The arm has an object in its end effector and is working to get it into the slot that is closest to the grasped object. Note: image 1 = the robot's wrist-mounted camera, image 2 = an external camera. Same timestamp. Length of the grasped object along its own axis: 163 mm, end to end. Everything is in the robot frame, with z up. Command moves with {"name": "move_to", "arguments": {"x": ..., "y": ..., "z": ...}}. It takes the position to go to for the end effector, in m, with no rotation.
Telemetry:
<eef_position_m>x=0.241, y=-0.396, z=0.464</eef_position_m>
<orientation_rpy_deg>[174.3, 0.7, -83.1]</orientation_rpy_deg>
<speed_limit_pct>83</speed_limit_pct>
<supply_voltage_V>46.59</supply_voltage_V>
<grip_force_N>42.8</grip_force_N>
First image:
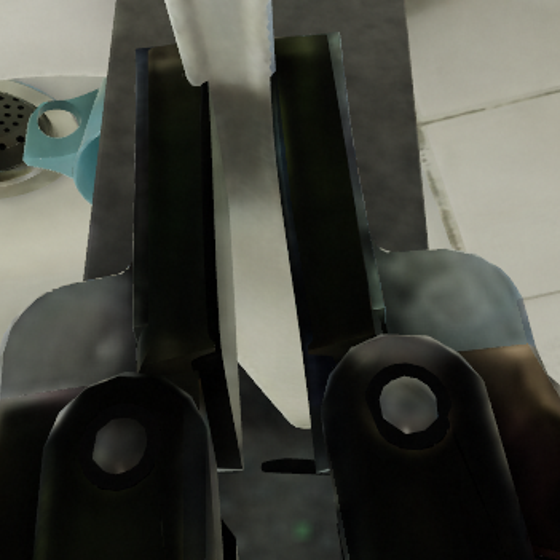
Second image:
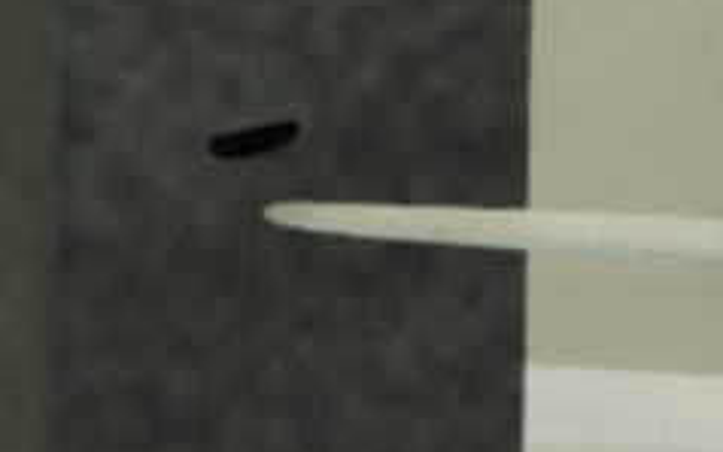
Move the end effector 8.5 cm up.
{"name": "move_to", "arguments": {"x": 0.241, "y": -0.396, "z": 0.549}}
